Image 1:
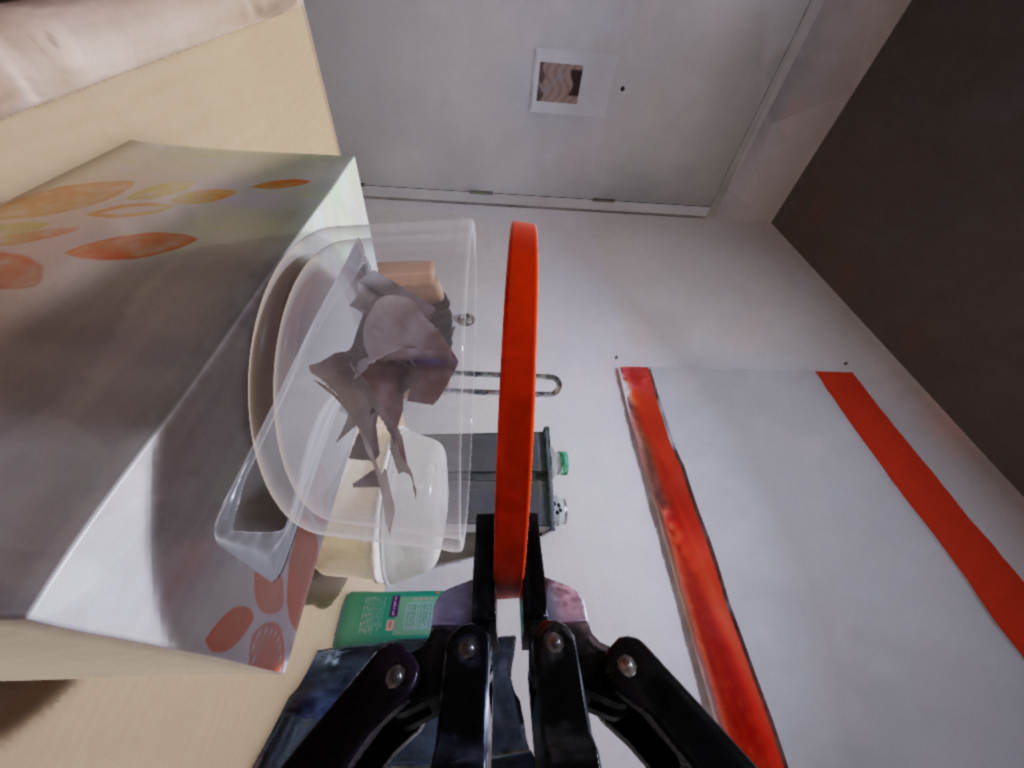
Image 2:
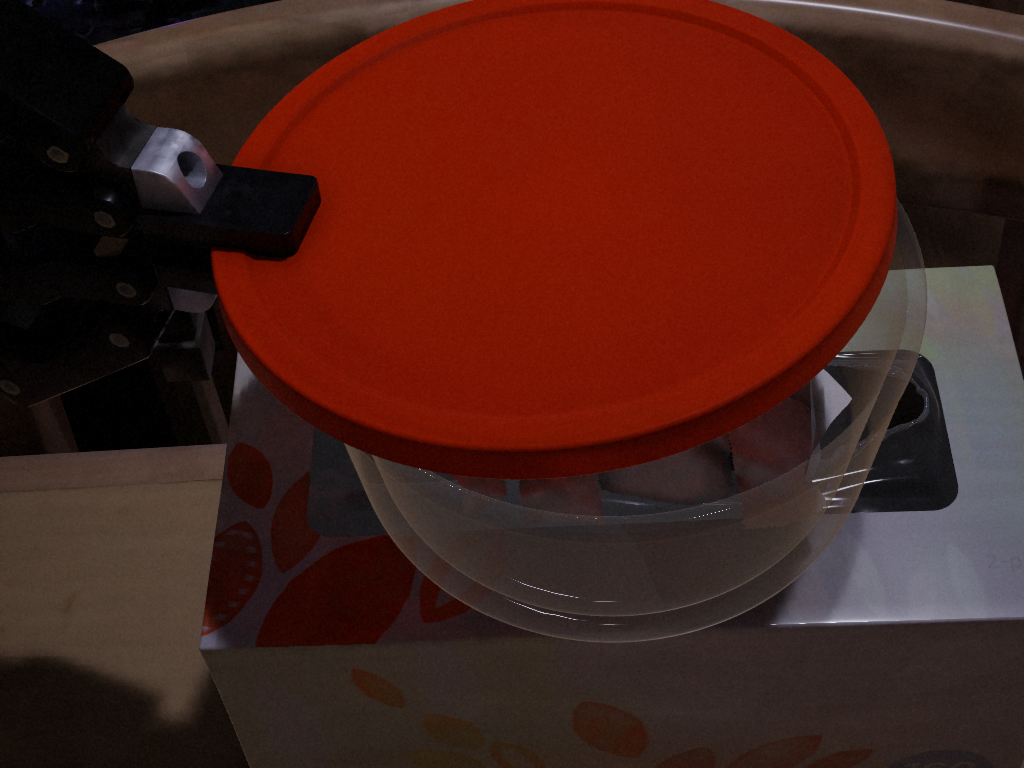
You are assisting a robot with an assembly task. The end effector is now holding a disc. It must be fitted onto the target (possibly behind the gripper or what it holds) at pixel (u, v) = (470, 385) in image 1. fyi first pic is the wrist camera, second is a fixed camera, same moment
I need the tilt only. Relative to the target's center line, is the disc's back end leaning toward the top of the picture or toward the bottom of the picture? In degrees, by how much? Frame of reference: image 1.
down, 0.7 deg
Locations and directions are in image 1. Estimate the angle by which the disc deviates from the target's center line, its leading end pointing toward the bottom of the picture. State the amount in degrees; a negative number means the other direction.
-0.7
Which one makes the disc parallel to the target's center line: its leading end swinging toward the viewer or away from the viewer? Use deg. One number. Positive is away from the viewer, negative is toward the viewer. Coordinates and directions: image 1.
-4.8
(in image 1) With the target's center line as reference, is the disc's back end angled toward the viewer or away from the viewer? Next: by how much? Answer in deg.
toward, 4.8 deg
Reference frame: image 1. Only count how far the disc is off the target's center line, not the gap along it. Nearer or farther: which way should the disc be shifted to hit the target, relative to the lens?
Farther
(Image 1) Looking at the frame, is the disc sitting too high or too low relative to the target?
Too low
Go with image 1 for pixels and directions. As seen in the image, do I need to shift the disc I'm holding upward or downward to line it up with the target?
upward
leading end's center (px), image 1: (505, 404)
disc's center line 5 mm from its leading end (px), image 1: (516, 405)
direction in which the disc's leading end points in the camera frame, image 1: [-1.00, -0.04, 0.01]
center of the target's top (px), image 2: (608, 268)
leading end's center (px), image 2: (549, 214)
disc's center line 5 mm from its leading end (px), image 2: (547, 198)
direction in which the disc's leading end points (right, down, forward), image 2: [0.12, 0.66, 0.74]
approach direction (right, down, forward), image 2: [0.06, 0.62, 0.78]
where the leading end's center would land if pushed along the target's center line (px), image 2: (552, 263)
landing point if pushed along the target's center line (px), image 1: (469, 403)
